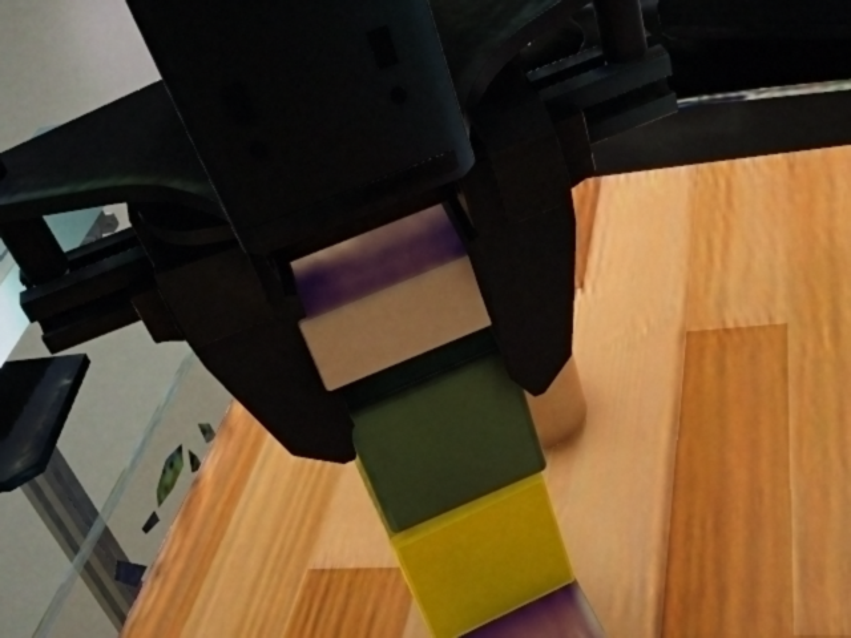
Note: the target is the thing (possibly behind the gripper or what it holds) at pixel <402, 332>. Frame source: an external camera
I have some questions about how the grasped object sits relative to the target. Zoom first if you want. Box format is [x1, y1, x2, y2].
[140, 200, 540, 600]
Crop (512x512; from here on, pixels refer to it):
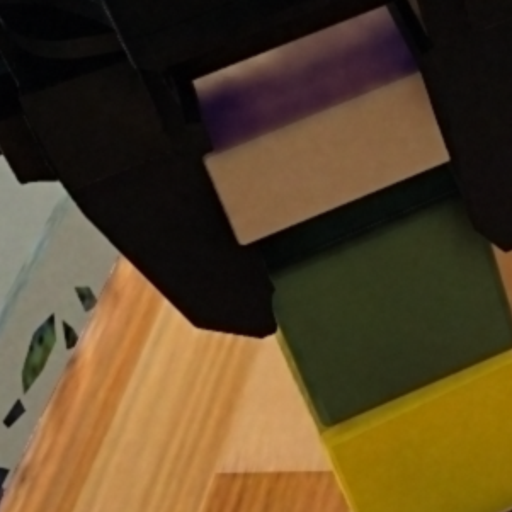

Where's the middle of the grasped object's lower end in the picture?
(327, 139)

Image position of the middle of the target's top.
(336, 170)

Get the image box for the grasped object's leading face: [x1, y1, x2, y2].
[197, 40, 471, 251]

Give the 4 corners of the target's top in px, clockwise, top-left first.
(210, 157), (407, 76), (476, 185), (255, 278)

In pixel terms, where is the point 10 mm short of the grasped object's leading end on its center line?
(303, 77)

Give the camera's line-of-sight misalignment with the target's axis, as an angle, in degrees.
55

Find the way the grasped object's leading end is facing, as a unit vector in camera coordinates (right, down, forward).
[0.28, 0.75, 0.59]

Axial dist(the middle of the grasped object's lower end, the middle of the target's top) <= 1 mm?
No

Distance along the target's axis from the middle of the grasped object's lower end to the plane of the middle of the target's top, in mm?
8.5 mm

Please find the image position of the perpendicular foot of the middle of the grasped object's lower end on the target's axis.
(317, 121)

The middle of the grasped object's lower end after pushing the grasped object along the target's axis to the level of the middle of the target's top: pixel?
(345, 189)

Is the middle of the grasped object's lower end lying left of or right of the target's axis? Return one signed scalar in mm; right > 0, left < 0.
0.4

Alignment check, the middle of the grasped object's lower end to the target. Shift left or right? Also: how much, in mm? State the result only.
0.4 mm left

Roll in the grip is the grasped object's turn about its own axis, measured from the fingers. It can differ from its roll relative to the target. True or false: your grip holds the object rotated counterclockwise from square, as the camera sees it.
True

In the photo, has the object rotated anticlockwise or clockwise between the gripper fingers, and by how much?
It has rotated 2° anticlockwise between the fingers.

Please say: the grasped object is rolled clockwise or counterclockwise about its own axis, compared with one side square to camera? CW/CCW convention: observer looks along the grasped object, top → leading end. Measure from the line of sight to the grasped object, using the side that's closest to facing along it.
Counterclockwise

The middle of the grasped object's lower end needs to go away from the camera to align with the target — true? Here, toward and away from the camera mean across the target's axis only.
Yes

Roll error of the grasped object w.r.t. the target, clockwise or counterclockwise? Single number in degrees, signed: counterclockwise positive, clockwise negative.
-1

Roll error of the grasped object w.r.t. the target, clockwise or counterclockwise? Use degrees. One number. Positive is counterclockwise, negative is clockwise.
-1
